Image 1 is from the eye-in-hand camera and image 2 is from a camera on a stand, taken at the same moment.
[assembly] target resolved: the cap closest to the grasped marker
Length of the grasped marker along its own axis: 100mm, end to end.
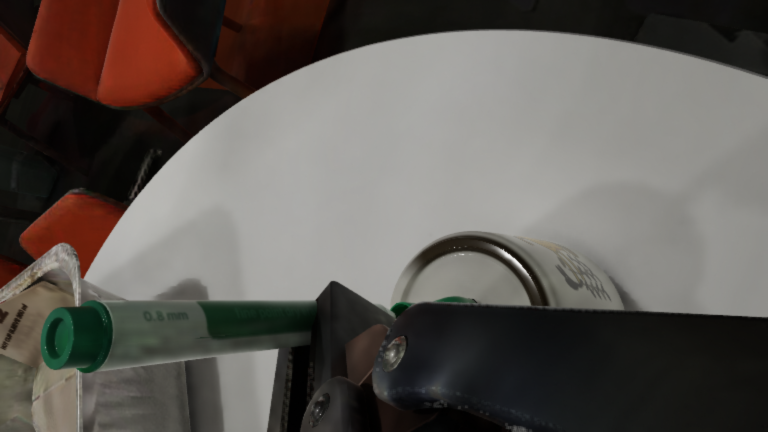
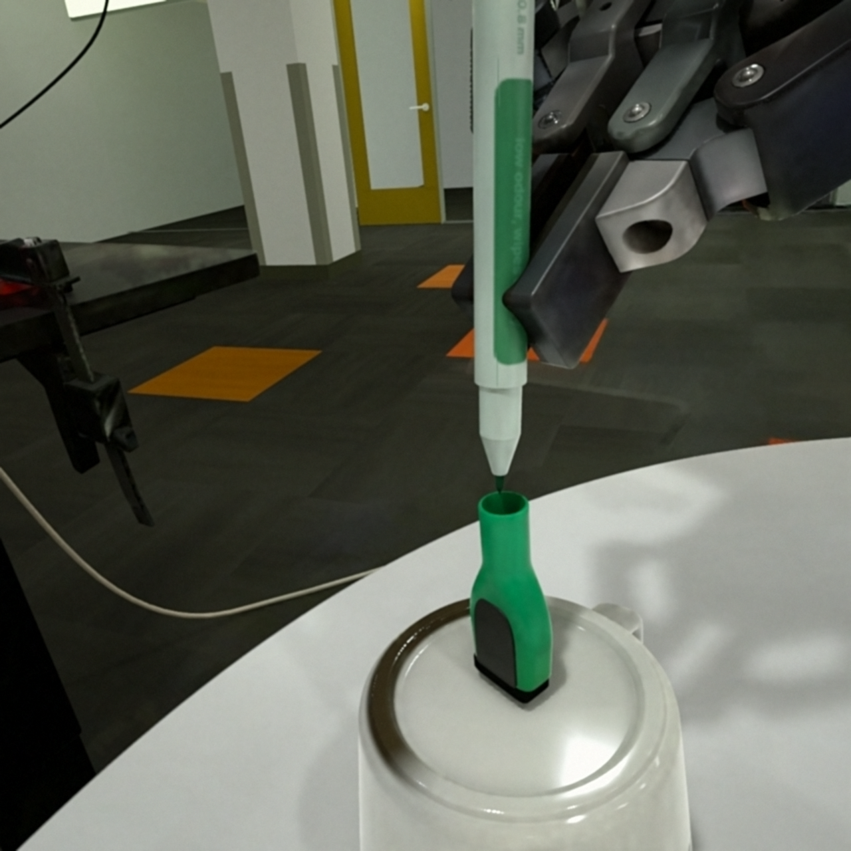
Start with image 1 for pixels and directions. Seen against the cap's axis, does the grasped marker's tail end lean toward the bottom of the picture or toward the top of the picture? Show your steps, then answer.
Leading end at (399, 316)
50 mm back along its center line: (294, 323)
If it were straight, that would be at (282, 309)
The difference has a component of 12.7 px toward the bottom of the picture
At about 4.48 px/mm, that's 12.7 / 4.48 = 2.8 mm
Its tail end leans asin(2.8 / 50) = 3° that way, so its leading end points toward the top of the picture
Answer: Down
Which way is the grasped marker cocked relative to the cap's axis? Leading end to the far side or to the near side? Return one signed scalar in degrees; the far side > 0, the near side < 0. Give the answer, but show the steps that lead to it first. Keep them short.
If it were straight, the grasped marker would be seen about 33° from end-on
It's seen about 28° from end-on
Its tail end leans 33 - 28 = 5° to the near side, so its leading end points to the far side
Answer: +5
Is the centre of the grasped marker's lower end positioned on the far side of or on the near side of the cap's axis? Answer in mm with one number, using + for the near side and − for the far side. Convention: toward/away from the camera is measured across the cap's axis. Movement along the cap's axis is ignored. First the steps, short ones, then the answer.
Image 1: leading end at (399, 316), cap at (401, 318)
Image 2: leading end at (499, 494), cap at (503, 503)
Let g be the gap along the axis, d the offset away from image 1's camera, and s the offset downward in image 1
s ≈ -0.7 mm
In image 1 it looks 0.6 mm out along the axis: 0.54 g + 0.84 d = 0.6
In image 2 it looks 1.9 mm out along the axis: 0.86 g - 0.51 d = 1.9
Solving: g = 1.9 mm, d = -0.5 mm
Answer: +0.5
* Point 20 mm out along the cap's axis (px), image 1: (363, 317)
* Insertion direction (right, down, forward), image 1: [0.56, 0.20, 0.80]
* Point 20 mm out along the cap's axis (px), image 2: (498, 417)
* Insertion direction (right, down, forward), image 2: [0.09, 0.91, 0.41]
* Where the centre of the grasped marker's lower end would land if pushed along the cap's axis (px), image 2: (499, 502)
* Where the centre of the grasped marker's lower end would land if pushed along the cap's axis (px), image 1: (402, 316)
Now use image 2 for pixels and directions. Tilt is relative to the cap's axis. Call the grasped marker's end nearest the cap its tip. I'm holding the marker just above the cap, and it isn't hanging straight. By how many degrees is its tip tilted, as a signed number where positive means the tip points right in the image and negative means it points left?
-3°
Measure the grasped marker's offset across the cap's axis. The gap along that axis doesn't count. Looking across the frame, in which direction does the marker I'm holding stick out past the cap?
To the left.
